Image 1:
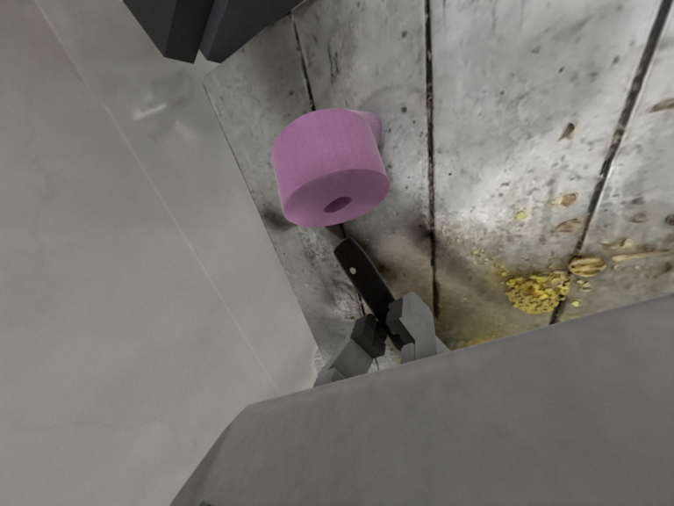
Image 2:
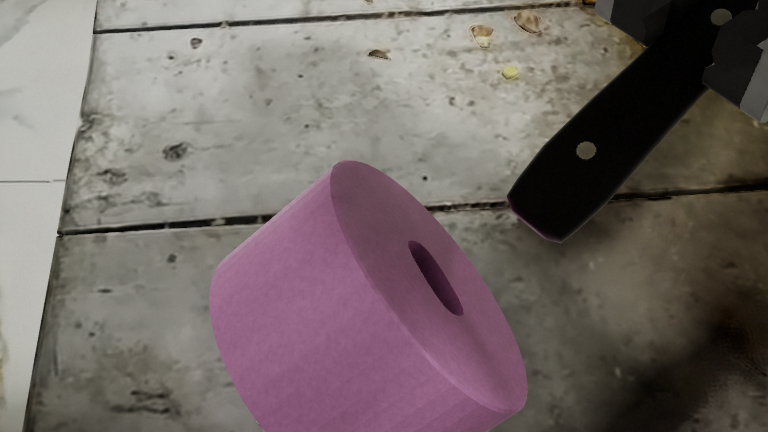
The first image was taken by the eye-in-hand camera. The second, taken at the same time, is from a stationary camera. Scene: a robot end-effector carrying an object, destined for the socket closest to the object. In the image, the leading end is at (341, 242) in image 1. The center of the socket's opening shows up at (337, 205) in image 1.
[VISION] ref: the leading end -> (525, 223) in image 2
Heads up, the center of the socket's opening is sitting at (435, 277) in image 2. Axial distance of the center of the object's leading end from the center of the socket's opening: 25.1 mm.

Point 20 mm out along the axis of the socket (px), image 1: (345, 233)
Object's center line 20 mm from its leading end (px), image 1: (358, 268)
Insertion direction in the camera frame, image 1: [-0.25, -0.95, 0.21]
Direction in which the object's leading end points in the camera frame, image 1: [-0.53, -0.83, 0.19]
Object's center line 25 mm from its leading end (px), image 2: (607, 143)
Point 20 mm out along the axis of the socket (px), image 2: (503, 227)
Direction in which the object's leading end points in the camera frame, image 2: [-0.71, 0.70, 0.03]
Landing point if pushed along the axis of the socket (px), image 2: (437, 287)
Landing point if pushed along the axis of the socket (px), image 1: (331, 206)

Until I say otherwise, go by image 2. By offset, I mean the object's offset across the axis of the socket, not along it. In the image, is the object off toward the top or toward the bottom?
Bottom

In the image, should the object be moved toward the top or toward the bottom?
Top

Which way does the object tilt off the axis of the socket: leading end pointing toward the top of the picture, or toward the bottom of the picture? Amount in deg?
Down, 8.0 degrees

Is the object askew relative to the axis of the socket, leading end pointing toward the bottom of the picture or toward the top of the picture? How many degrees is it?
Down, 8.0 degrees

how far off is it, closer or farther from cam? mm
closer, 3.3 mm

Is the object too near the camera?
Yes

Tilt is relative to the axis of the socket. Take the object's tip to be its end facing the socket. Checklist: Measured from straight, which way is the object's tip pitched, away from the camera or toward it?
The tip is pitched 15.5° toward the camera.
